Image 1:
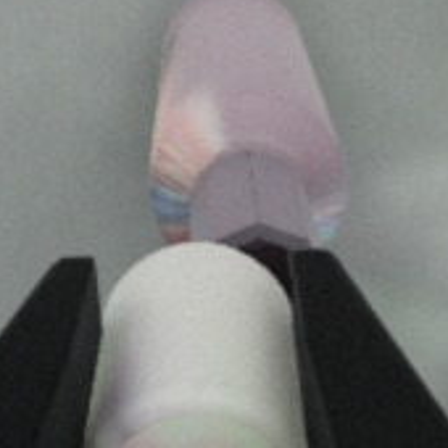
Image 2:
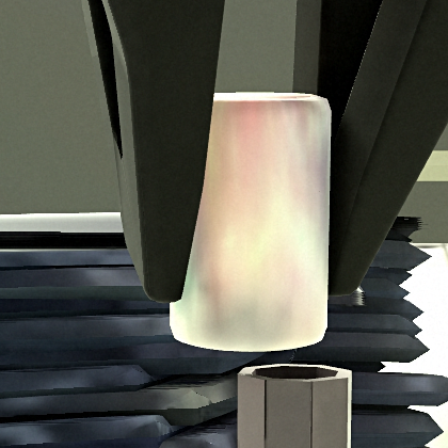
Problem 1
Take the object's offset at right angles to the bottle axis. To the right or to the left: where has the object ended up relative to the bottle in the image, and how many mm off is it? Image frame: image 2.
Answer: To the left, 5.1 mm
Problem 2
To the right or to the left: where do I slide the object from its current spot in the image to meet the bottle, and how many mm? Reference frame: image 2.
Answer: To the right, 5.1 mm
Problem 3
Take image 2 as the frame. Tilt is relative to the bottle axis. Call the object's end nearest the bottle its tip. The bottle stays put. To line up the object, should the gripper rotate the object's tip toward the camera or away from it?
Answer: Rotate the tip 3° toward the camera.
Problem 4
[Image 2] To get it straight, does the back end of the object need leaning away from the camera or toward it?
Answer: Away from the camera
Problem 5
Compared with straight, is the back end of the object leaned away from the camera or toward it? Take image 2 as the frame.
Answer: Toward the camera
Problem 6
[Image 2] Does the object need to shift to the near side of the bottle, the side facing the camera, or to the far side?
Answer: far
